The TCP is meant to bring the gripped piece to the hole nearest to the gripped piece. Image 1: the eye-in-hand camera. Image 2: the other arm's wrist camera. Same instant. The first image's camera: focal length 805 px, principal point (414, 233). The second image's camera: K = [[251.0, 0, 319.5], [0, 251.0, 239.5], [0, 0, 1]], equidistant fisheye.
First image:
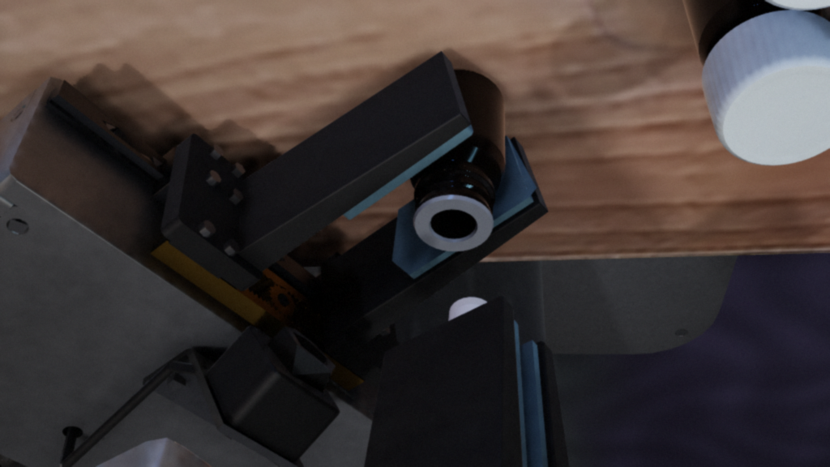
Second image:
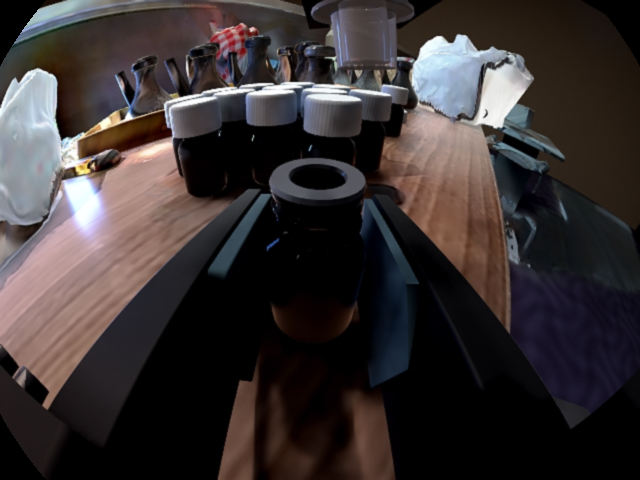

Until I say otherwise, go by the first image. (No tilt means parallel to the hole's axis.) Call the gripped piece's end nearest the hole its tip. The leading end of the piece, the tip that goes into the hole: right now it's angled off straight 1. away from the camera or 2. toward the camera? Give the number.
1

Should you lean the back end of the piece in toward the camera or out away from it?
away

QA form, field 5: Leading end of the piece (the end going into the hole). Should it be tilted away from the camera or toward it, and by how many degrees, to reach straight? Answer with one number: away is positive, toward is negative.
-9°

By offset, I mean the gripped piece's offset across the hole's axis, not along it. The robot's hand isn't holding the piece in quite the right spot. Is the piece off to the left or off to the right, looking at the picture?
It's off to the right.

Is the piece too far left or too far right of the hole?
right

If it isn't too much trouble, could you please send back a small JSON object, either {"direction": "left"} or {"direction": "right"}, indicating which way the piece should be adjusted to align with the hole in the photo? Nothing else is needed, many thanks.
{"direction": "left"}

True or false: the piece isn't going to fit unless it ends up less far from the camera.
True

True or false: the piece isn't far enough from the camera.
False
